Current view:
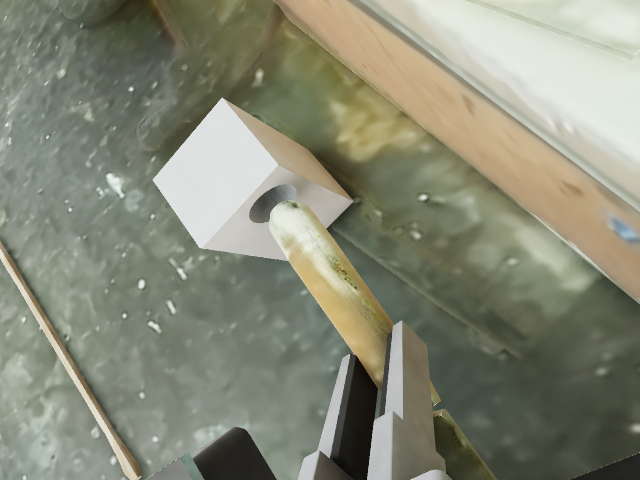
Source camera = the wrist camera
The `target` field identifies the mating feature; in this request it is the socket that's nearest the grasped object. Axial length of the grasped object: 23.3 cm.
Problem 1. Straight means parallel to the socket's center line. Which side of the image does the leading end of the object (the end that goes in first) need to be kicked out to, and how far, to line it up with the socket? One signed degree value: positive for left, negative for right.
4°
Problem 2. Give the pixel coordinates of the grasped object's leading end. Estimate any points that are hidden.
(282, 208)
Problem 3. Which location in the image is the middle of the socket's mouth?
(273, 204)
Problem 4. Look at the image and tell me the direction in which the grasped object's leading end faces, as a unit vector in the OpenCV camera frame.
[-0.54, -0.75, 0.38]
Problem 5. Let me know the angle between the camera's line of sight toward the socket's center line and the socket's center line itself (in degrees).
62
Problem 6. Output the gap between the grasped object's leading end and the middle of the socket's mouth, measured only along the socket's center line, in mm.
5.3
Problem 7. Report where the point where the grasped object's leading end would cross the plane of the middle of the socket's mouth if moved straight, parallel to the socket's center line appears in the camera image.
(275, 199)
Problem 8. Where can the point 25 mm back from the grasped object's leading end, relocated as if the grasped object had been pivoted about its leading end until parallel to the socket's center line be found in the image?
(318, 252)
